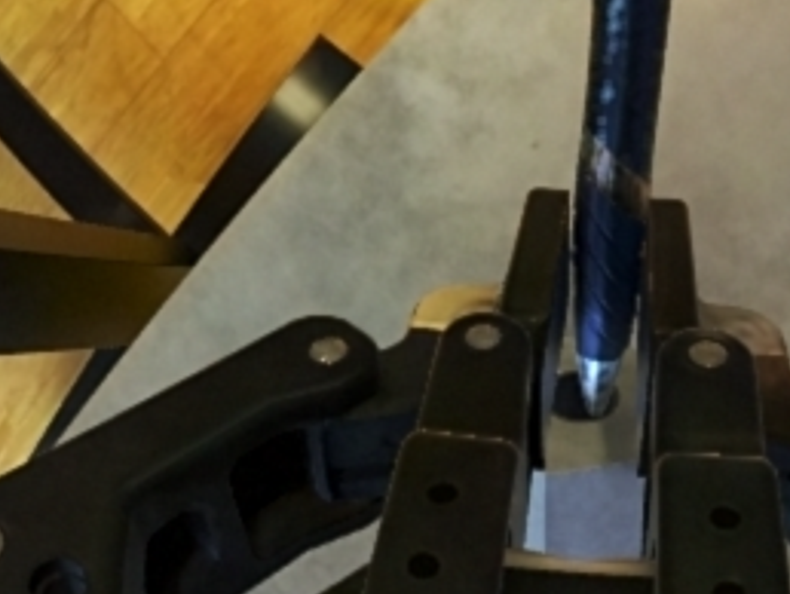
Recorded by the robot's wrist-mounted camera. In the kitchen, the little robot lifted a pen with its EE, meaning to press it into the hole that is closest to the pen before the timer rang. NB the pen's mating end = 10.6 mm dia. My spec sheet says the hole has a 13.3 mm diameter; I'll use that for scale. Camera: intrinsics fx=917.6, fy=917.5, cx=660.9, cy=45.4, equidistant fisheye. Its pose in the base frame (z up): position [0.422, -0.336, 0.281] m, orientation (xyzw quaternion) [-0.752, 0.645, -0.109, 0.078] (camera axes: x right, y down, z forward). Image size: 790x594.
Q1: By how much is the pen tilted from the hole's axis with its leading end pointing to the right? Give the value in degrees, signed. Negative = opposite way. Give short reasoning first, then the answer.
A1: Leading end at [595, 411]
50 mm back along its center line: [616, 166]
If it were straight, that would be at [611, 167]
The difference has a component of 4.9 px to the right
At about 6.54 px/mm, that's 4.9 / 6.54 = 0.7 mm
Its rear end leans asin(0.7 / 50) = 1° that way, so its leading end points to the left
Answer: -1
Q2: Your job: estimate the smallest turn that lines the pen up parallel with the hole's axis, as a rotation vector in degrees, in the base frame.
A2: [0, 0, 1]
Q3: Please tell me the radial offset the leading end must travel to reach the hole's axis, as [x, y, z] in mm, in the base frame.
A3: [2.9, 3.4, -4.6]
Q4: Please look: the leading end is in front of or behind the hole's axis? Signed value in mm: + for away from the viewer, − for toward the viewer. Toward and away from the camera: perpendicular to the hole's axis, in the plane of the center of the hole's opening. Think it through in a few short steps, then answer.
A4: Leading end at [595, 411], hole at [579, 396]
Gap along the axis ≈ 1.6 mm
Pushed straight in, it lands at [595, 417]
Its miss has a component of 20.2 px toward the viewer
Scale that way ≈ 3.57 px/mm
Offset = 20.2 / 3.57 = 5.7 mm
Answer: -5.7
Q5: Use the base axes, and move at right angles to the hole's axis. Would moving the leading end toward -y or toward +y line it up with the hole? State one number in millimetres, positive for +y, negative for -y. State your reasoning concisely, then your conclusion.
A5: Move to the right ≈ -3.1 mm, along [0.09, -1.00, -0.01]
Move away from the viewer ≈ 5.7 mm, along [0.56, 0.06, -0.82]
y: -3.1 × -1.0 + 5.7 × 0.06 = 3.4 mm
Answer: +3.4
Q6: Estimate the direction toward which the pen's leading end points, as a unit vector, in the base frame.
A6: [-0.83, -0.06, -0.56]
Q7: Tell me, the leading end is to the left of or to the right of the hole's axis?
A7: right
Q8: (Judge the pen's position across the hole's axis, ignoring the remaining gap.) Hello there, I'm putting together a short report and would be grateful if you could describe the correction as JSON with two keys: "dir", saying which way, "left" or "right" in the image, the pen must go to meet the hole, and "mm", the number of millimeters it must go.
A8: {"dir": "left", "mm": 3.1}
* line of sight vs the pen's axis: 48°
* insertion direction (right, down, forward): [-0.08, 0.94, 0.33]
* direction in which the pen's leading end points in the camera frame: [-0.10, 0.94, 0.32]
